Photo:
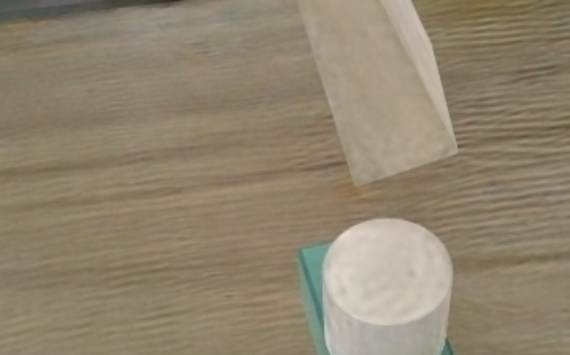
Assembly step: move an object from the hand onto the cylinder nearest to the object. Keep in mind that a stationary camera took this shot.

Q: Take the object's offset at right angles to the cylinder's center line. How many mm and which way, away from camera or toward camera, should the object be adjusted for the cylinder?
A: 9.4 mm toward the camera.

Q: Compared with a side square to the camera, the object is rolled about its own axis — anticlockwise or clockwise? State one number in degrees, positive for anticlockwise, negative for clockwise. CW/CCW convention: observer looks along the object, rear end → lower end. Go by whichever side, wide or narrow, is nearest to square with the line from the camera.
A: -9

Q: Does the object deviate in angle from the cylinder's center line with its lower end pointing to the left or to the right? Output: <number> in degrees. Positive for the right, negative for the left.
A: 15

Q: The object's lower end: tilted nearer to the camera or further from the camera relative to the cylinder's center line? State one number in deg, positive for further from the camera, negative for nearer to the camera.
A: 6

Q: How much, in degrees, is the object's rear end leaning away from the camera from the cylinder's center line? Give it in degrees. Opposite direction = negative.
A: -6
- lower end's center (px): (391, 118)
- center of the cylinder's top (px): (387, 268)
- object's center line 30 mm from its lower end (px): (350, 19)
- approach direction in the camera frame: [0.09, 0.55, 0.83]
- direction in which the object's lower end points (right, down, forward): [0.35, 0.45, 0.82]
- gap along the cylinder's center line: 40.3 mm
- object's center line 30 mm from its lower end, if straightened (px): (396, 0)
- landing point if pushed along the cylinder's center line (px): (387, 234)
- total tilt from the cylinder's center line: 16 deg
